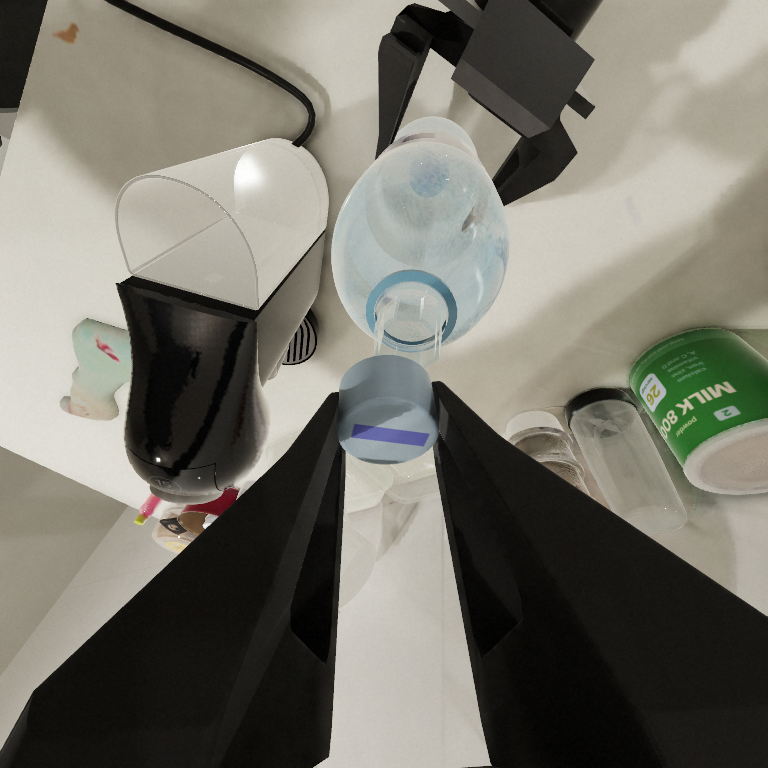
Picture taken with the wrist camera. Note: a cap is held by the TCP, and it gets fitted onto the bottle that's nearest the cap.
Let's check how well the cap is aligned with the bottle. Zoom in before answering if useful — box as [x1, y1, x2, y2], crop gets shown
[310, 260, 530, 480]
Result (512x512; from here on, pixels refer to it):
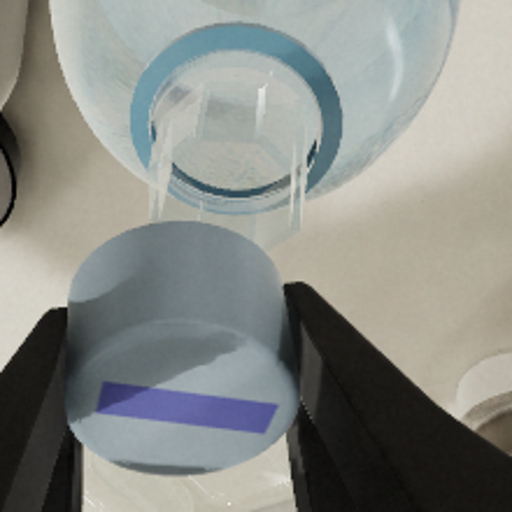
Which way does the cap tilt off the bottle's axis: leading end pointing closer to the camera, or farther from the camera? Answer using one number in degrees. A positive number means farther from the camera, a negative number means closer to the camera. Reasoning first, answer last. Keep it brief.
Leading end at (176, 308)
10 mm back along its center line: (179, 364)
If it were straight, that would be at (166, 364)
The difference has a component of 1.6 px closer to the camera
At about 5.46 px/mm, that's 1.6 / 5.46 = 0.3 mm
Its back end leans asin(0.3 / 10) = 2° that way, so its leading end points farther from the camera
So: +2
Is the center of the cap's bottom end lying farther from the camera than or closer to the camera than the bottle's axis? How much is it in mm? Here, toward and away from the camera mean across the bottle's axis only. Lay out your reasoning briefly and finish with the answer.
Leading end at (176, 308), bottle at (225, 200)
Gap along the axis ≈ 13.3 mm
Pushed straight on, it lands at (187, 245)
Its miss has a component of 49.8 px farther from the camera
Scale that way ≈ 5.66 px/mm
Offset = 49.8 / 5.66 = 8.8 mm
So: Farther, 8.8 mm
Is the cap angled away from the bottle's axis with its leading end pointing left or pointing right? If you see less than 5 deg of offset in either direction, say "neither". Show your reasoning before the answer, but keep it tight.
Leading end at (176, 308)
10 mm back along its center line: (179, 364)
If it were straight, that would be at (166, 364)
The difference has a component of 13.2 px right
At about 8.2 px/mm, that's 13.2 / 8.2 = 1.6 mm
Its back end leans asin(1.6 / 10) = 9° that way, so its leading end points left
So: Left
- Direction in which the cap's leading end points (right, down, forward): [-0.04, -0.66, 0.75]
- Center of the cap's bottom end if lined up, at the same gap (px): (217, 262)
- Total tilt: 9 deg
